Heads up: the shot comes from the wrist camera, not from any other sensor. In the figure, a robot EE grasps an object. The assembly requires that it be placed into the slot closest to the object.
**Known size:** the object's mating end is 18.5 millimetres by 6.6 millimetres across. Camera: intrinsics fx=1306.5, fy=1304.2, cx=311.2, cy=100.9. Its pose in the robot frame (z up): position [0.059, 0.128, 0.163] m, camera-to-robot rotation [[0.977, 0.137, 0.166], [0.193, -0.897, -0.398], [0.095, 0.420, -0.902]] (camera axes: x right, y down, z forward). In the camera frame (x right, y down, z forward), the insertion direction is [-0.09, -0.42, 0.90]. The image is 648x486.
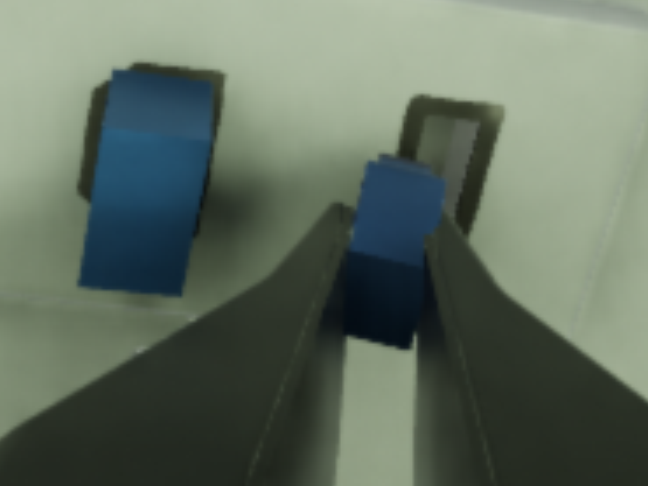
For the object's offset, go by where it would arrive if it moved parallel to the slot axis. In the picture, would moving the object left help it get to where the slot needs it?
No

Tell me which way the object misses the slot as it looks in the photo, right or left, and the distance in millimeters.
Left, 7.5 millimeters

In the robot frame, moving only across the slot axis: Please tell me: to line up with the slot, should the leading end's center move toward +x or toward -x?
+x

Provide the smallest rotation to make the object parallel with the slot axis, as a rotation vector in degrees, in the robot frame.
[10, 13, 0]

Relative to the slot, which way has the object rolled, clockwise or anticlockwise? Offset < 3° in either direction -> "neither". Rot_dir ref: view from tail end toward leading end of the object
neither

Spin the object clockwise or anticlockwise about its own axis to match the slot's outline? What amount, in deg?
Anticlockwise, 1°

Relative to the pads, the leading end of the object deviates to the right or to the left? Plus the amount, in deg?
Right, 1°

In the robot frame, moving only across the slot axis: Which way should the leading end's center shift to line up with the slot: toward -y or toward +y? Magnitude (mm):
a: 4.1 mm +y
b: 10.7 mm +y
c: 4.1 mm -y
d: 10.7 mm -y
a

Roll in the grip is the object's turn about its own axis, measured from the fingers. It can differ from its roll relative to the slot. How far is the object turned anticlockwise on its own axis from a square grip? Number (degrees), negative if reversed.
-10

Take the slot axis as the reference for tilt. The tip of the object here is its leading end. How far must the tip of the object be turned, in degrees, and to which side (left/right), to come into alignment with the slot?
6 degrees, left

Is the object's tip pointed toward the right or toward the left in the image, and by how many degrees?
Toward the right, 6°

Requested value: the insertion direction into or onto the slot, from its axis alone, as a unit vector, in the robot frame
[0.00, 0.00, -1.00]

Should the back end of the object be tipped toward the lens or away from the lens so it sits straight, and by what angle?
Away from the lens, 15°

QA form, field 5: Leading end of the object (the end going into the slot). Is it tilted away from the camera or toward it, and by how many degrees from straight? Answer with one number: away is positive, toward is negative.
15°

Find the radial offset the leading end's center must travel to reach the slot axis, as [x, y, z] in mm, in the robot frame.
[6.3, 4.1, 0.0]

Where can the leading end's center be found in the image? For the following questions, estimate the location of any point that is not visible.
(389, 226)

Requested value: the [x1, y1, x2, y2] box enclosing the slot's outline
[392, 113, 482, 251]

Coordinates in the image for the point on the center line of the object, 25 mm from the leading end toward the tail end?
(381, 298)

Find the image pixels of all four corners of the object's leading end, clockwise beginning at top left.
(380, 152), (431, 164), (397, 299), (347, 287)

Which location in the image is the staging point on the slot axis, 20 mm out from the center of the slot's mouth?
(468, 266)

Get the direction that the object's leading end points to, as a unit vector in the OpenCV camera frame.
[0.09, -0.22, 0.97]

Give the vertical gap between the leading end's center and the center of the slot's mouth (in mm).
5.3 mm

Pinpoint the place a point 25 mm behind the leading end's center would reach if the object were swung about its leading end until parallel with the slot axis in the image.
(423, 342)

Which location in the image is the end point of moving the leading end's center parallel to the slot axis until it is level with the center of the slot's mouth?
(383, 205)
